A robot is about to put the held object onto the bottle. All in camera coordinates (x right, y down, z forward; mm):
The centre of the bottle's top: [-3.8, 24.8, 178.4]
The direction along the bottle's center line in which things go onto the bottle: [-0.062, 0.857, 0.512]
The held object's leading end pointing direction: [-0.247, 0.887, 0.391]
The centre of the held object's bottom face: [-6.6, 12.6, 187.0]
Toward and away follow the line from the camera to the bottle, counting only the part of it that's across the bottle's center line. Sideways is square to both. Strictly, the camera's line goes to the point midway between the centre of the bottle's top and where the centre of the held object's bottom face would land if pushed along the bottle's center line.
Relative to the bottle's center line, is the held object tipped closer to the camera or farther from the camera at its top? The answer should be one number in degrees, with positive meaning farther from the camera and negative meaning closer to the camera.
7
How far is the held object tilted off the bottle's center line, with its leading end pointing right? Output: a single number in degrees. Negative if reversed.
-11
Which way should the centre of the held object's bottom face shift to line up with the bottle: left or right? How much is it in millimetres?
Right, 3.4 mm
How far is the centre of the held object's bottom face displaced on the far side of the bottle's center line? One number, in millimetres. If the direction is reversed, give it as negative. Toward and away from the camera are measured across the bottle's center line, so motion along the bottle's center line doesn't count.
13.6
